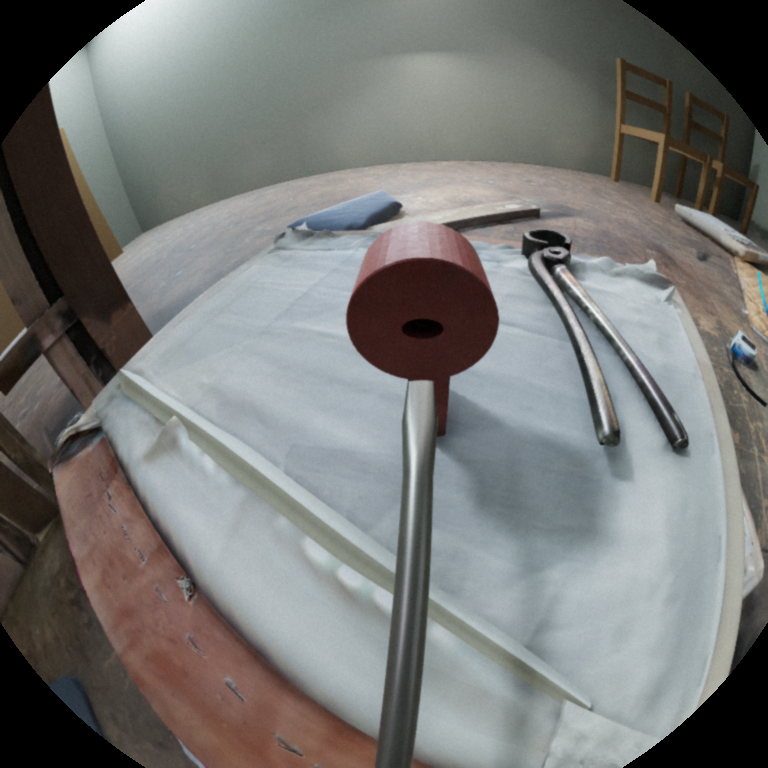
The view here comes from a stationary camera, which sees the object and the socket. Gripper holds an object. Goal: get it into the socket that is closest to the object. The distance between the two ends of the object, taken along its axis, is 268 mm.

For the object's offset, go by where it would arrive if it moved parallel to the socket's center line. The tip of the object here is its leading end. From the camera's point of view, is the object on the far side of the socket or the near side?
The far side
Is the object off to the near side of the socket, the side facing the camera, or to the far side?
far
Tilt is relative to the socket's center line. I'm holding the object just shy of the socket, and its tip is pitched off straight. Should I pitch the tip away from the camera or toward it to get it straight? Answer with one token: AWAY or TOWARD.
AWAY
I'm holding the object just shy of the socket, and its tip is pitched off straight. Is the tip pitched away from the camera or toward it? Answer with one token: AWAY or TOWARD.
TOWARD
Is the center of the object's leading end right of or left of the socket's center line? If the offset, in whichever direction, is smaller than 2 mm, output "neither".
neither
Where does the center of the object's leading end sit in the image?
(420, 381)
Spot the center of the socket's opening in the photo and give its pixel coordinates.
(422, 329)
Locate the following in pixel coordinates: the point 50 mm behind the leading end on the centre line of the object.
(413, 559)
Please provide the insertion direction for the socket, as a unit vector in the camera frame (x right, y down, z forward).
[0.09, -0.74, 0.66]
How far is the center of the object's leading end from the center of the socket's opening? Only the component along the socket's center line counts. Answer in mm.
18 mm
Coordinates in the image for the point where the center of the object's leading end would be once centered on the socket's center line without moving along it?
(422, 367)
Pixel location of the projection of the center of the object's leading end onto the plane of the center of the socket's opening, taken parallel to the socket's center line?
(421, 342)
